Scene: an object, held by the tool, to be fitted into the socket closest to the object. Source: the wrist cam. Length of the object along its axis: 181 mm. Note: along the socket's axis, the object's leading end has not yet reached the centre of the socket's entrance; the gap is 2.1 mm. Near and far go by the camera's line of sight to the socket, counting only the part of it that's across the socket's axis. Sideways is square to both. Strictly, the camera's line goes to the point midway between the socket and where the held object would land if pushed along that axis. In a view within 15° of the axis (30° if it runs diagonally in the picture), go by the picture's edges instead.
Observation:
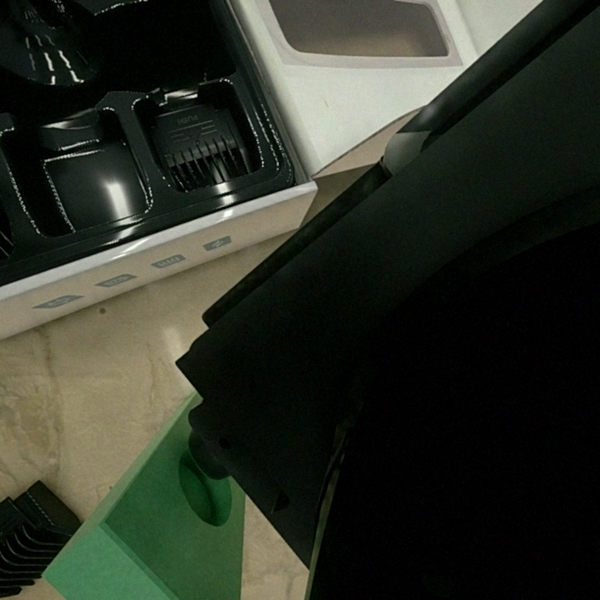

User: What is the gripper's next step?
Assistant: Swing the object's rear end 6° towards the camera, pivoting on its leading end. Shift the object 8.8 mm down in the image. Then slide it straight in.
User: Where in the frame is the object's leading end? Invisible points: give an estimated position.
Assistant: (200, 458)
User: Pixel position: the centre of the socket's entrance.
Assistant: (207, 481)
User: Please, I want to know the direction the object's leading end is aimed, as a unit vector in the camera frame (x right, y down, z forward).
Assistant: [-0.76, 0.59, -0.28]
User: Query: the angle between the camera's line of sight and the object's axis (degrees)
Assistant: 70
